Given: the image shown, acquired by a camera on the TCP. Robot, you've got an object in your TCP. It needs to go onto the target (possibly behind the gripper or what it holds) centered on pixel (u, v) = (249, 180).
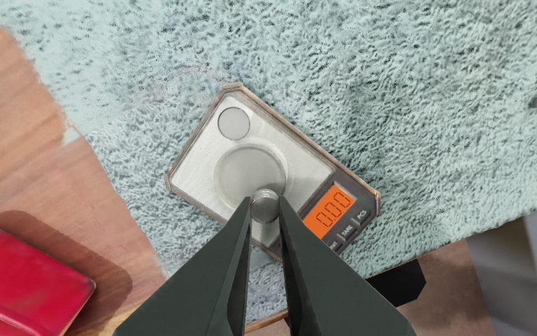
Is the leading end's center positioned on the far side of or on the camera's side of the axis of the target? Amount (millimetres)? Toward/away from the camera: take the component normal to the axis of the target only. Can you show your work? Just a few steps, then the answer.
Leading end at [265, 201], target at [249, 180]
Gap along the axis ≈ 8.9 mm
Pushed straight on, it lands at [265, 196]
Its miss has a component of 13.7 px away from the camera
Scale that way ≈ 1.5 px/mm
Offset = 13.7 / 1.5 = 9.1 mm
=> far side, 9.1 mm

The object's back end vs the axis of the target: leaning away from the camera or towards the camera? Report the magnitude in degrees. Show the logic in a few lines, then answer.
Leading end at [265, 201]
10 mm back along its center line: [264, 209]
If it were straight, that would be at [264, 208]
The difference has a component of 1.0 px away from the camera
At about 1.71 px/mm, that's 1.0 / 1.71 = 0.6 mm
Its back end leans asin(0.6 / 10) = 3° that way, so its leading end points towards the camera
=> away, 3°

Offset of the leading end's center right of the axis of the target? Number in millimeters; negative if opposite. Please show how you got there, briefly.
Leading end at [265, 201], target at [249, 180]
Gap along the axis ≈ 8.9 mm
Pushed straight on, it lands at [265, 196]
Its miss has a component of 17.4 px right
Scale that way ≈ 1.58 px/mm
Offset = 17.4 / 1.58 = 11.0 mm
=> +11.0
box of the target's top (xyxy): [213, 144, 285, 213]
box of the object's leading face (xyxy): [250, 188, 279, 214]
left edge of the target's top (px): [213, 175]
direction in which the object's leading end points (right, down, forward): [-0.01, -0.28, 0.96]
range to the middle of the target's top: 12.1 cm
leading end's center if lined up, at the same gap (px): [248, 184]
